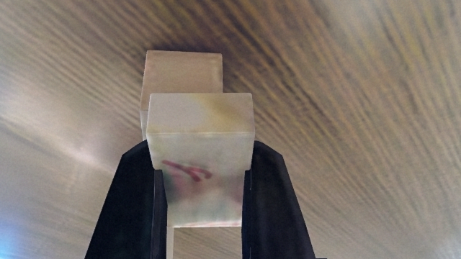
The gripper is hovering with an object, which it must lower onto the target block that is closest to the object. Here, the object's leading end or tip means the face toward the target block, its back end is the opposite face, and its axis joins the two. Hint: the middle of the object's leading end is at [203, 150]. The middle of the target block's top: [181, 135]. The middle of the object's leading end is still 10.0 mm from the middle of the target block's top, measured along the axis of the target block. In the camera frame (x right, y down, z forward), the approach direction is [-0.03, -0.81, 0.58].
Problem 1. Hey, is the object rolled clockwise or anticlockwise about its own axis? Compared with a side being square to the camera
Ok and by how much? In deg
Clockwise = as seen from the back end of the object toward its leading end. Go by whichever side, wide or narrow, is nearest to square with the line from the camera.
Anticlockwise, 1.3 degrees
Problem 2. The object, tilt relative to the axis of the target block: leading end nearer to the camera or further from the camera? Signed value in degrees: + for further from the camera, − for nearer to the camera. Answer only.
1.1
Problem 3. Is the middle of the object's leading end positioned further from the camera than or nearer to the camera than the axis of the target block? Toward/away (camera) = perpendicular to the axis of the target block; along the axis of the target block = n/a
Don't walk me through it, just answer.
Nearer
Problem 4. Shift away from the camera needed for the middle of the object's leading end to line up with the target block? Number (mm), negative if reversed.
5.8
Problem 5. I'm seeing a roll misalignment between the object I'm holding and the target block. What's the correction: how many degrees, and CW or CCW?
3.7° CW
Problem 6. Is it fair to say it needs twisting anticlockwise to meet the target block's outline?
No
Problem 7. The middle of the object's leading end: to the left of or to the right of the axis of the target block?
Right
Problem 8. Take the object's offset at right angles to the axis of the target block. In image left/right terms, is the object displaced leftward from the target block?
No
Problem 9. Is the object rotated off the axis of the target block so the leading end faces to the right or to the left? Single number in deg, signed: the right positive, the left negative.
-0.2
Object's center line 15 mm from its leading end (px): [203, 189]
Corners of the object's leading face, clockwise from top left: [150, 91], [251, 91], [240, 191], [168, 192]
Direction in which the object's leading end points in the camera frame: [-0.04, -0.80, 0.60]
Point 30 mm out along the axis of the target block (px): [177, 211]
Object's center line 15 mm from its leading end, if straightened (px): [202, 189]
